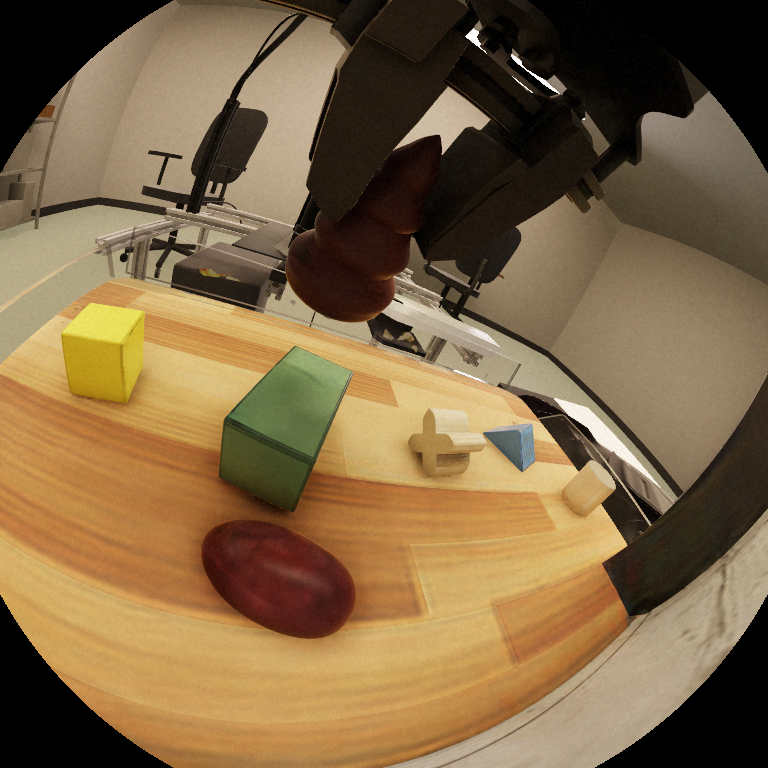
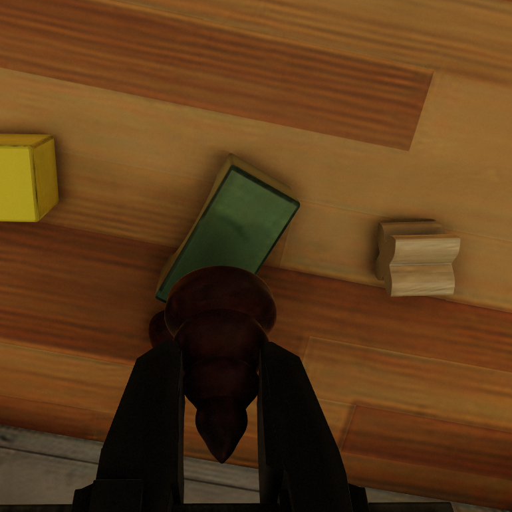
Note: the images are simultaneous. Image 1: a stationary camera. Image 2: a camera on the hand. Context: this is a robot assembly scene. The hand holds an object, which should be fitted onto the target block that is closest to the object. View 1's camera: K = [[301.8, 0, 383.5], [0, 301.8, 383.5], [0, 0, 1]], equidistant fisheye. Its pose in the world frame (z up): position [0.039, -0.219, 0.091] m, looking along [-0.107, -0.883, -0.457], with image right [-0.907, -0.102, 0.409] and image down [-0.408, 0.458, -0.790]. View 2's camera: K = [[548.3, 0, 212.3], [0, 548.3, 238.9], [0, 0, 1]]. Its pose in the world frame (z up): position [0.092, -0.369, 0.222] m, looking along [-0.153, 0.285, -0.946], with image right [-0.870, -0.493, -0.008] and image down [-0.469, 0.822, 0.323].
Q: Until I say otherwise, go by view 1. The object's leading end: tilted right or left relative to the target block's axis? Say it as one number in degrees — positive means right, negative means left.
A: -8.0
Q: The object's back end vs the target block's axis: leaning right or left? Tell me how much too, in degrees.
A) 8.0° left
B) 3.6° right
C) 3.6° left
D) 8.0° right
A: D
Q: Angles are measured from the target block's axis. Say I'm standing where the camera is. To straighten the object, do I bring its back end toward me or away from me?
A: Away
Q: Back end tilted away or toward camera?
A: toward
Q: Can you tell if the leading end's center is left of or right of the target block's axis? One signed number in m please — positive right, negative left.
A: -0.002
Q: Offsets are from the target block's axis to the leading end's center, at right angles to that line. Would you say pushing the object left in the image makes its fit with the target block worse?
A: Yes
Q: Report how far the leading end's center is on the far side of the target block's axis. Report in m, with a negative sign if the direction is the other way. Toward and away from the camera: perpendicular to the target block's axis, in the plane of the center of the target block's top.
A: 0.000
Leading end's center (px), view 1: [332, 286]
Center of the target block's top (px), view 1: [301, 389]
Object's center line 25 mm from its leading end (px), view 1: [374, 221]
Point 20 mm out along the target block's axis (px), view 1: [318, 341]
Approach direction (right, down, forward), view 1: [-0.41, 0.79, 0.46]
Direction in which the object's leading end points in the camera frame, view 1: [-0.52, 0.48, 0.71]
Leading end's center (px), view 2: [220, 296]
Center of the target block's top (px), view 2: [225, 253]
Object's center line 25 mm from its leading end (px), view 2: [220, 364]
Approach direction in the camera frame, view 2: [0.01, -0.32, 0.95]
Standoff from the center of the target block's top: 0.039 m
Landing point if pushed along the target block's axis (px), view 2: [219, 252]
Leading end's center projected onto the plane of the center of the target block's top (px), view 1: [295, 388]
